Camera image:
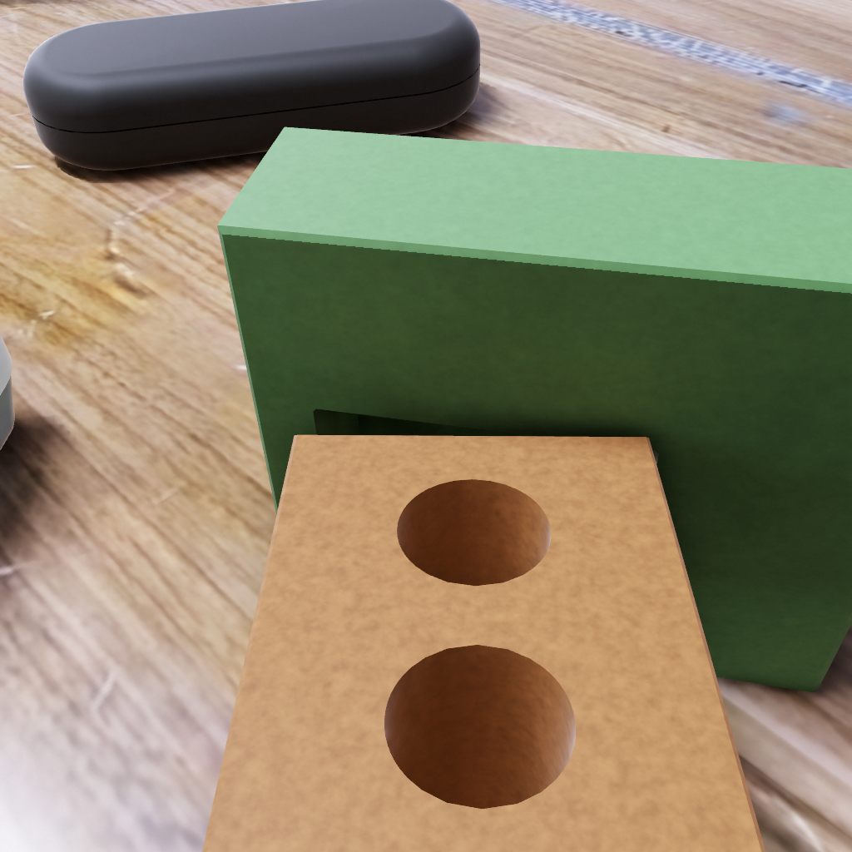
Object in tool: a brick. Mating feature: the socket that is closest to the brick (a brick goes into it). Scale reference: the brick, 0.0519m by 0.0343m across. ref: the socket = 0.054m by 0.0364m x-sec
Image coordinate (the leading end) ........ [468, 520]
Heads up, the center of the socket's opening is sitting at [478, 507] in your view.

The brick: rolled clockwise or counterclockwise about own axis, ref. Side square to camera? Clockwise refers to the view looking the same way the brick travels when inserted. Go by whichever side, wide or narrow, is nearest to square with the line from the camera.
Clockwise
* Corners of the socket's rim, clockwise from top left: [312, 408], [659, 451], [628, 596], [333, 552]
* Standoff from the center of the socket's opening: 8.1 mm

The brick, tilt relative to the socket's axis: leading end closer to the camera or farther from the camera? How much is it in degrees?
8° farther

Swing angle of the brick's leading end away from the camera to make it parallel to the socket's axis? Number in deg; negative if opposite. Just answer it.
-8
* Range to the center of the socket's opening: 15.6 cm

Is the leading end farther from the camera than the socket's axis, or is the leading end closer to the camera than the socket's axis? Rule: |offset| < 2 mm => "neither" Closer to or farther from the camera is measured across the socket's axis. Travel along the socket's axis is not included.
Closer

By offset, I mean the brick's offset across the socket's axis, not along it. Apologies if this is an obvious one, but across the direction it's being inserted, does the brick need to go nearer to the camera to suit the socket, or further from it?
further
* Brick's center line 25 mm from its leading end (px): [471, 646]

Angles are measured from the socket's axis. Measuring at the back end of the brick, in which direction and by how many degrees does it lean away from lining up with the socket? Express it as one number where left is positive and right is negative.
-10°

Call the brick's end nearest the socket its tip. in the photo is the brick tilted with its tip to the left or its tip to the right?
left

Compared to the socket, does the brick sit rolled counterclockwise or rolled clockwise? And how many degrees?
0°
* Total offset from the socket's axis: 6.0 mm
